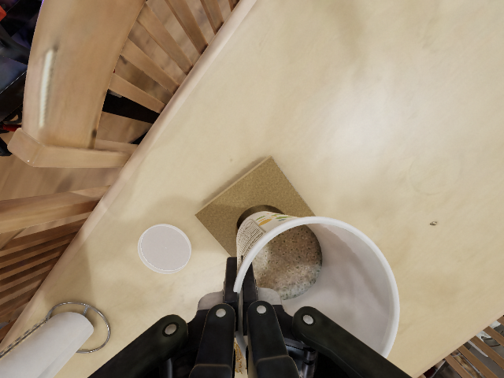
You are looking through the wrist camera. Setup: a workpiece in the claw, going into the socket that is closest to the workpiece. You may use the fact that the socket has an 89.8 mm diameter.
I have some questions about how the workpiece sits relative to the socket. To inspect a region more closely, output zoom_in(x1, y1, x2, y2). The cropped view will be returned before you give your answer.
zoom_in(150, 88, 440, 378)
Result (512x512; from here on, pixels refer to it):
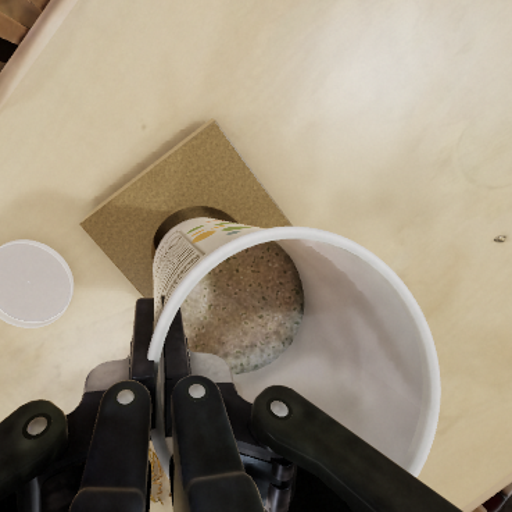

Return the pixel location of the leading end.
(203, 268)

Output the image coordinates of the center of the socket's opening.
(200, 253)

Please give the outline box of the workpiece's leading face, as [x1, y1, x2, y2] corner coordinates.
[153, 217, 253, 321]

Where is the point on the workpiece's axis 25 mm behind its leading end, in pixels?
(209, 275)

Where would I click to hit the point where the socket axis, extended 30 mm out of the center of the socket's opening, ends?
(202, 269)

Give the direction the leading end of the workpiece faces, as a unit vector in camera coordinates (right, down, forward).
[-0.08, 0.09, 0.99]

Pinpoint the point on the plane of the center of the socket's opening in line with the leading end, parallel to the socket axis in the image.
(201, 254)

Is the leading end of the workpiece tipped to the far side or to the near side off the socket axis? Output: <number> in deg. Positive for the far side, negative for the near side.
+17

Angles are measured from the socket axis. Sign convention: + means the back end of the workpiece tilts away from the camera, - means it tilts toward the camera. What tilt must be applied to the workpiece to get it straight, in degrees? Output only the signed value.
+17
